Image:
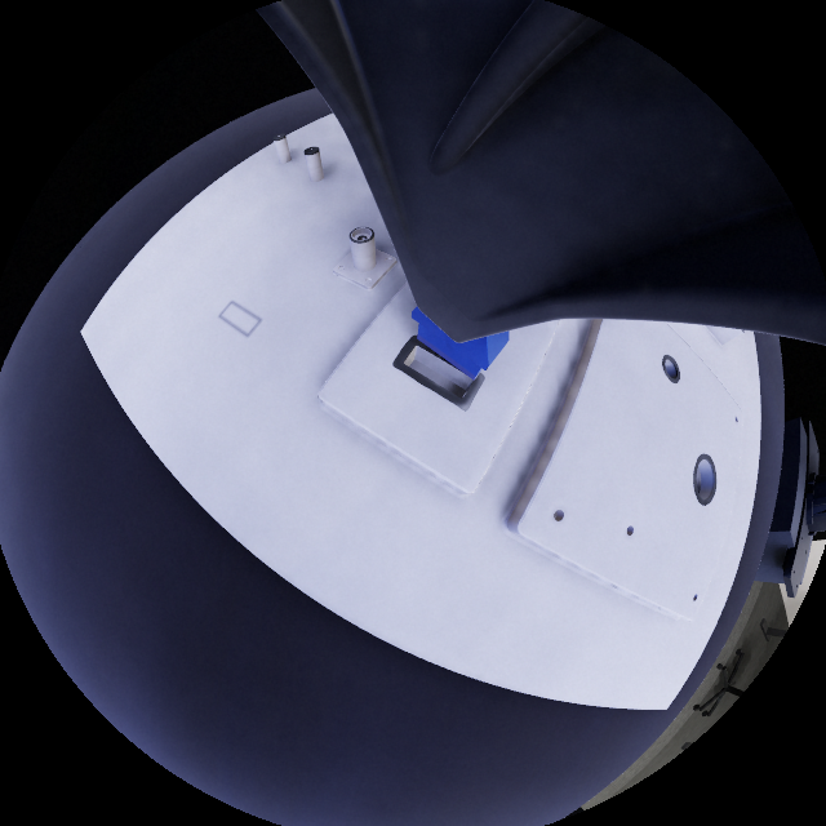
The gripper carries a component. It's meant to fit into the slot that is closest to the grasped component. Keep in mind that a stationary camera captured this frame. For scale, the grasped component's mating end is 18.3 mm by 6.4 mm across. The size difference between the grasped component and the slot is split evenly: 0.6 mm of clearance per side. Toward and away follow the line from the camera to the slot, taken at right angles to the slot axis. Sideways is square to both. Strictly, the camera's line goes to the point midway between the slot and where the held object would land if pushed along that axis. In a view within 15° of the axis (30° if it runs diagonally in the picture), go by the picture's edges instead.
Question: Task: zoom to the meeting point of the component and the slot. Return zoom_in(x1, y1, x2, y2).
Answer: zoom_in(380, 300, 520, 440)
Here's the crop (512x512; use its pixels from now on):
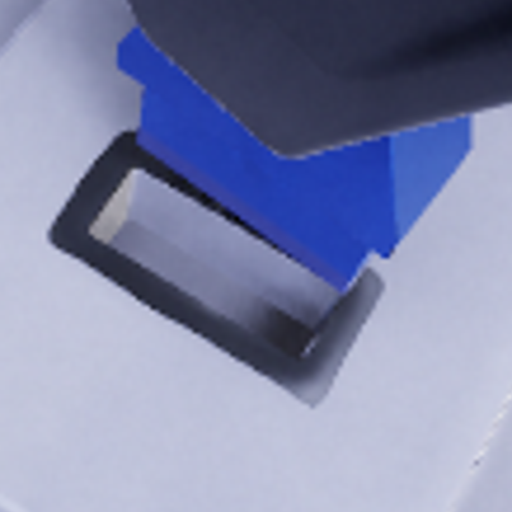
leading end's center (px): (264, 186)
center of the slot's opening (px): (217, 259)
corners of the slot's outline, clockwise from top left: (136, 159), (348, 288), (301, 365), (83, 231)
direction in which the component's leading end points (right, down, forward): [-0.05, 0.30, 0.95]
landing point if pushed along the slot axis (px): (247, 230)

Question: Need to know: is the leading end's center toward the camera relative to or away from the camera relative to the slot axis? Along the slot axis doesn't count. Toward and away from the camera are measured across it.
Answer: away

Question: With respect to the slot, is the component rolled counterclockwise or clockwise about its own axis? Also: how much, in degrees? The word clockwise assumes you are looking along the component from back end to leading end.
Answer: clockwise, 6.7 degrees

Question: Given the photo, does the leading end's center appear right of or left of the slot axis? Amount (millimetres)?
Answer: right, 1.3 mm
